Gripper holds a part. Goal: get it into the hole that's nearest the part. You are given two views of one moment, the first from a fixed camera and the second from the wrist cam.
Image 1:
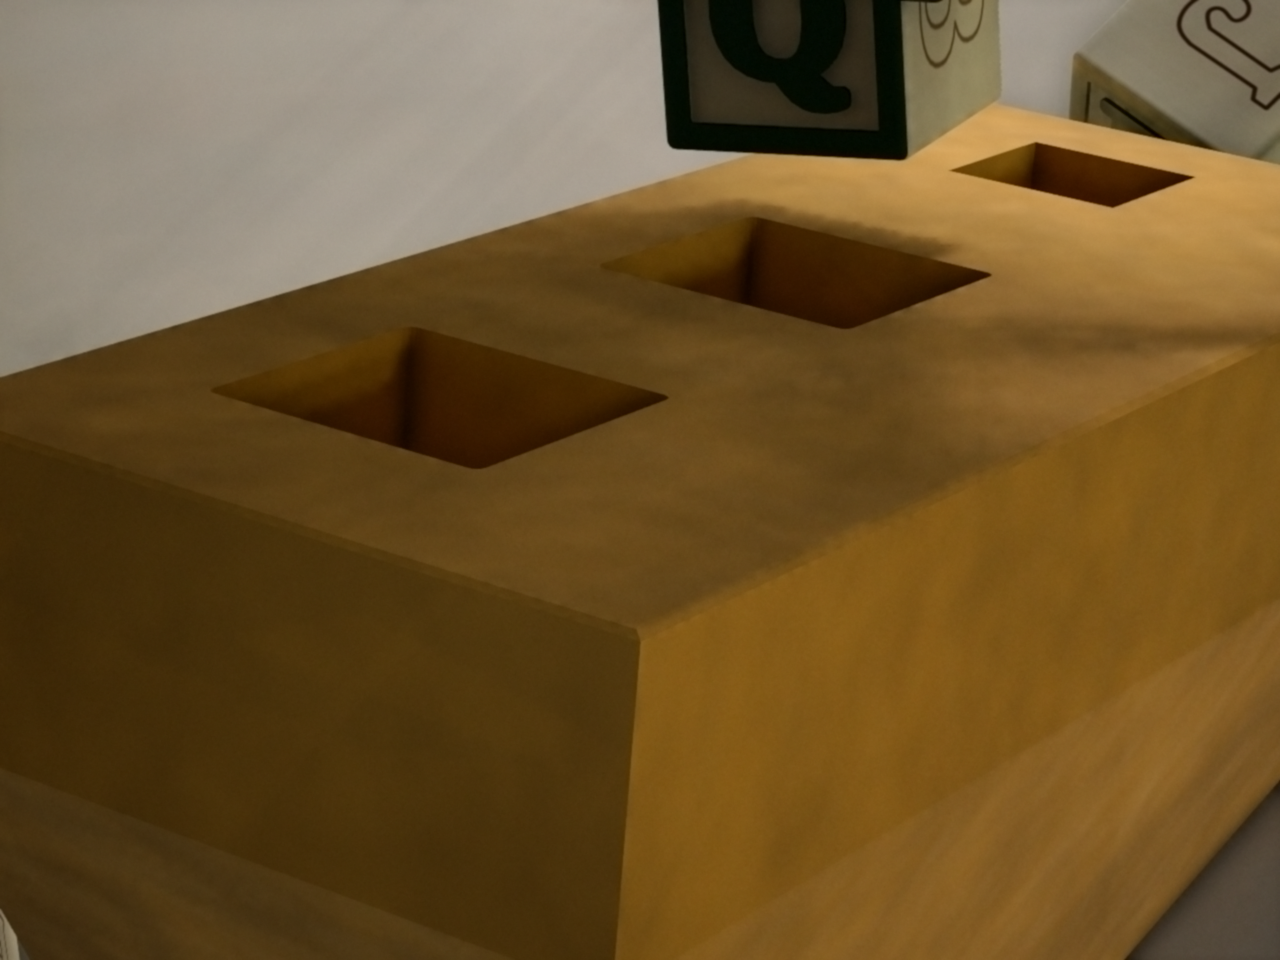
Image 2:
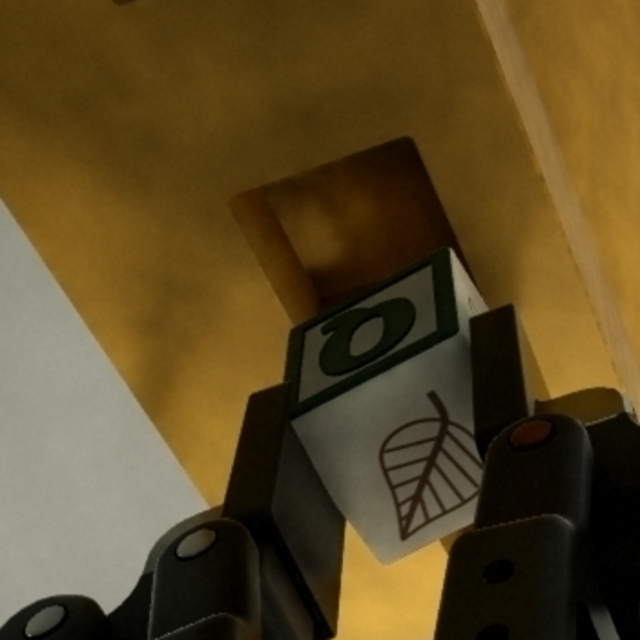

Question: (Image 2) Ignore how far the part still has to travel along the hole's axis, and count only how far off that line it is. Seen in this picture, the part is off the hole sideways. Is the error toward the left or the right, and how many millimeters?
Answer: Toward the right, 11.6 mm
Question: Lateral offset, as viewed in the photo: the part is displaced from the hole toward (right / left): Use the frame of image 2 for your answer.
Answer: Right
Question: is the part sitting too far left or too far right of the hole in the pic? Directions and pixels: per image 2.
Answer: too far right
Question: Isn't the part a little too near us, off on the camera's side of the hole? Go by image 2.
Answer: No
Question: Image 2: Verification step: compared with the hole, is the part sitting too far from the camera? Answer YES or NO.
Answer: YES
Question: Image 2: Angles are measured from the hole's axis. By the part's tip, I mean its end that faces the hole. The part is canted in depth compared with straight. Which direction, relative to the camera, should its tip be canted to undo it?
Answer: Toward the camera
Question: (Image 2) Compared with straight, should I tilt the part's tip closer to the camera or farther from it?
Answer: Closer to the camera.
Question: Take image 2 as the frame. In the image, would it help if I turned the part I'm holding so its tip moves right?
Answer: Yes
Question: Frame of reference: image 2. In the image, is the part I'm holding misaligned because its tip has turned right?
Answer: No
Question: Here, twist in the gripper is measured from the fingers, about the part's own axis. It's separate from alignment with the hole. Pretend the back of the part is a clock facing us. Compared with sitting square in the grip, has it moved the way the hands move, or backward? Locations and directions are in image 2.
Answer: It has moved backward, 9°.
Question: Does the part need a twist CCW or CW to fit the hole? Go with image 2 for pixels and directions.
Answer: It needs an 8° twist CW.
